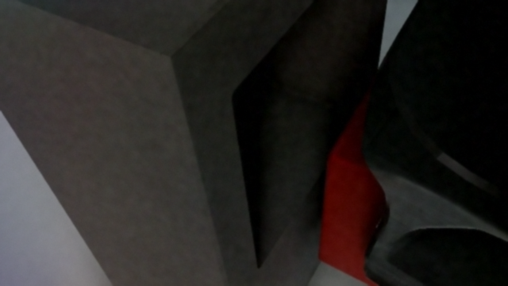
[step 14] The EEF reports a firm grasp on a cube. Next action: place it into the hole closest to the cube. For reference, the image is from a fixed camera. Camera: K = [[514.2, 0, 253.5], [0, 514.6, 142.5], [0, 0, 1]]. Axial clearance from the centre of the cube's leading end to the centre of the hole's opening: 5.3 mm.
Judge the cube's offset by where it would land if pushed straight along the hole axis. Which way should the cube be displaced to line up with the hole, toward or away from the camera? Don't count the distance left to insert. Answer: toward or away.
toward

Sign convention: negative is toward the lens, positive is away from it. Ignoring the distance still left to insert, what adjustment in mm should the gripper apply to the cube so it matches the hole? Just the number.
-28

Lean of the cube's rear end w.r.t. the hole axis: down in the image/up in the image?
down

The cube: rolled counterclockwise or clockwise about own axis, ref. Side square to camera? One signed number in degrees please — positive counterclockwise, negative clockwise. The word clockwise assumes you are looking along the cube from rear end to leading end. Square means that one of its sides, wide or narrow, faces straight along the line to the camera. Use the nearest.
-35.5

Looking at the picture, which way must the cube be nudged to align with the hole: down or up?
Up

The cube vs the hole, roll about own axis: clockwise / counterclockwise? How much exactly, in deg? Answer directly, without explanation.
4.4 degrees counterclockwise

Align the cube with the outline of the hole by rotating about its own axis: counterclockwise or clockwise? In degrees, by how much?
4.4 degrees clockwise

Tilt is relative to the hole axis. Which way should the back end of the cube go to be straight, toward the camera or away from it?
Toward the camera, by 3.4°.

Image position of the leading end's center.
[364, 137]

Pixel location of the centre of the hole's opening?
[315, 108]

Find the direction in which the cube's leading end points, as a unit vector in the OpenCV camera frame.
[-0.86, -0.38, 0.34]

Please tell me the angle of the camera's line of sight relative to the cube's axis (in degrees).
81.3

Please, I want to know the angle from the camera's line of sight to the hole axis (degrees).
71.8

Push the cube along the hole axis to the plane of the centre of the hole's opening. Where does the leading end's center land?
[345, 130]
